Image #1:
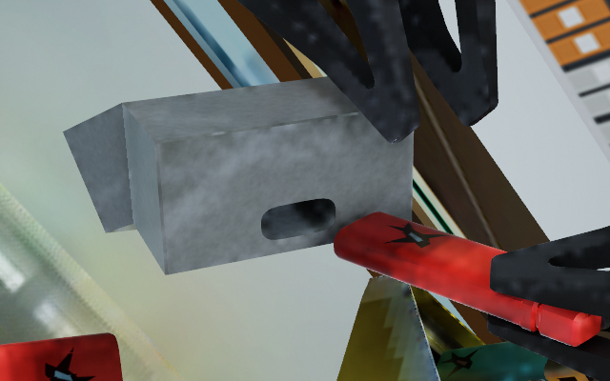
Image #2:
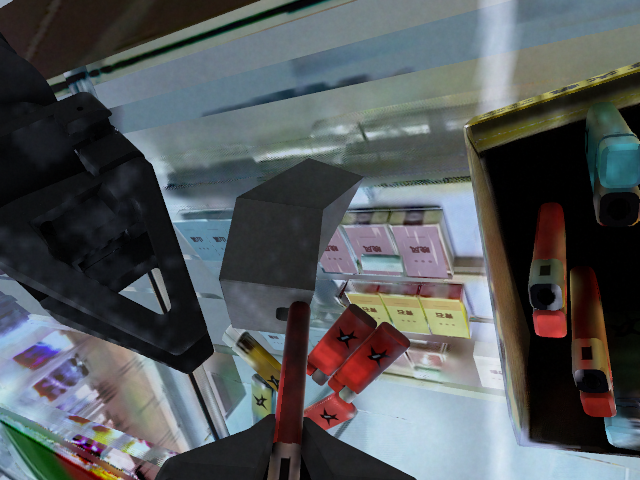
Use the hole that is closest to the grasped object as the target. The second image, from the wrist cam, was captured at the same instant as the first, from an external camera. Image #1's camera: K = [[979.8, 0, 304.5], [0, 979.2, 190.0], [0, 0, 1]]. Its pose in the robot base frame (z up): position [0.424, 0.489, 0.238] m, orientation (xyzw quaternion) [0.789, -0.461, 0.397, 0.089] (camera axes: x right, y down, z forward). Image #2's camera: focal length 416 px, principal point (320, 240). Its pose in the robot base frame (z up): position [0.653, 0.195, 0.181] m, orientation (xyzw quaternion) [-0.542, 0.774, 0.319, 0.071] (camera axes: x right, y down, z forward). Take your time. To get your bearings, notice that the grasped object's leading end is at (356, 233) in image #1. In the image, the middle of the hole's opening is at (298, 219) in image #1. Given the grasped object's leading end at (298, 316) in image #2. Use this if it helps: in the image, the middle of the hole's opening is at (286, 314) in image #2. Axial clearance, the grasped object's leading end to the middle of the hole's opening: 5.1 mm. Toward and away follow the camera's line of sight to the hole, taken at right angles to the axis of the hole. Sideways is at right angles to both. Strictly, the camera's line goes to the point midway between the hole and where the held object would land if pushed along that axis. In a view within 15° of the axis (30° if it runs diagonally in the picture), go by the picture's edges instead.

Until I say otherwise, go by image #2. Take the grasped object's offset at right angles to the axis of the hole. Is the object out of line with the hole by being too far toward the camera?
Yes

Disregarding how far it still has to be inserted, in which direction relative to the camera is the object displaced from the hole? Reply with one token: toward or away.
toward

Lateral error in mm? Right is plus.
6.1 mm

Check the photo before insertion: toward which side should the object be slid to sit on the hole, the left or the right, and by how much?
The left, 6.1 mm

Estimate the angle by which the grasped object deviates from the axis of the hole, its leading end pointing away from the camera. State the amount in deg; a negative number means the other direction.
25

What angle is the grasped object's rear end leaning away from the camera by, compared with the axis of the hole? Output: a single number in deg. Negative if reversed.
-25
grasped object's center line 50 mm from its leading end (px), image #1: (498, 282)
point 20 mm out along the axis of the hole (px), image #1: (325, 244)
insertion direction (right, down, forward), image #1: [-0.38, -0.34, 0.86]
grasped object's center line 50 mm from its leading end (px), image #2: (288, 418)
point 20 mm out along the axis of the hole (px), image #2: (281, 354)
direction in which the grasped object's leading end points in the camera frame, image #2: [0.04, -0.61, 0.79]
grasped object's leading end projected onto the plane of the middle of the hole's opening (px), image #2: (300, 306)
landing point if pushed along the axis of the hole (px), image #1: (349, 227)
